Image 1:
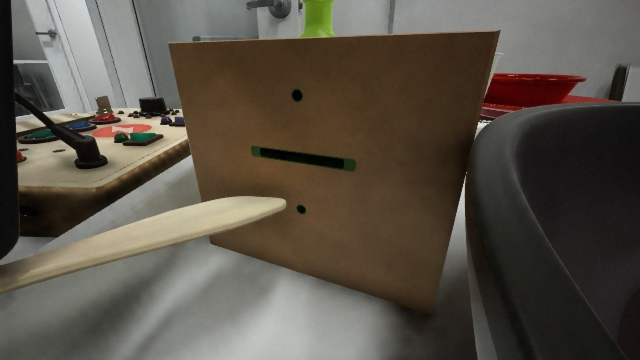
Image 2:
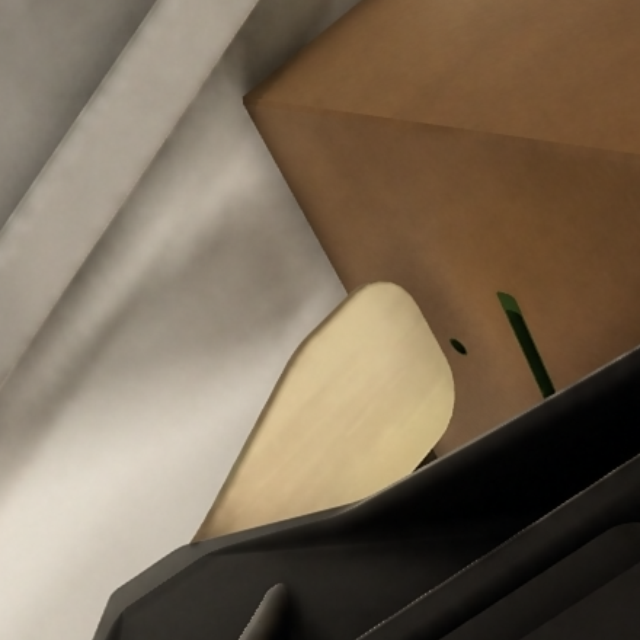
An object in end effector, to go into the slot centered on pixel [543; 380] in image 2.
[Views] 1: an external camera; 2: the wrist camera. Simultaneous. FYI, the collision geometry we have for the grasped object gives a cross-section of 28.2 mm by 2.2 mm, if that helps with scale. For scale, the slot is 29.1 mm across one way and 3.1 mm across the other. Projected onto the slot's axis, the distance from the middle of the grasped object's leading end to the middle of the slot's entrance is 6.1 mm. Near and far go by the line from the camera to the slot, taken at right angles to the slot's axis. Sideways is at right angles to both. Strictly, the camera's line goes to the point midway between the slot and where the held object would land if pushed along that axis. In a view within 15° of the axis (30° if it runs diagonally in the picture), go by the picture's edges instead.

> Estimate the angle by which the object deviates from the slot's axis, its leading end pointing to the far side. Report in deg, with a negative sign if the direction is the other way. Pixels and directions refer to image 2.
14

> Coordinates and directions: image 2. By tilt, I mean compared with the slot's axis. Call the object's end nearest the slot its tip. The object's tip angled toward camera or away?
away

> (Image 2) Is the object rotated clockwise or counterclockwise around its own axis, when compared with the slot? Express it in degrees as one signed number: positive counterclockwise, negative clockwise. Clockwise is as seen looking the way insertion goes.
11

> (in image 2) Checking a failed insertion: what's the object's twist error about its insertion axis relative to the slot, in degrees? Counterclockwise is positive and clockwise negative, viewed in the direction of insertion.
11°
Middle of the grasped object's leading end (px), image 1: [262, 199]
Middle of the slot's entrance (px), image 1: [299, 157]
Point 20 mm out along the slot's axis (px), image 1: [262, 182]
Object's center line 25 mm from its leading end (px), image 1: [193, 220]
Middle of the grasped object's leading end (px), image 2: [428, 331]
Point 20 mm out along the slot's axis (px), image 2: [456, 469]
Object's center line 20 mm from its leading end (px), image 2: [354, 412]
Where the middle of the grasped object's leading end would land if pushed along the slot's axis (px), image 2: [454, 306]
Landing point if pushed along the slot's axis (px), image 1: [273, 191]
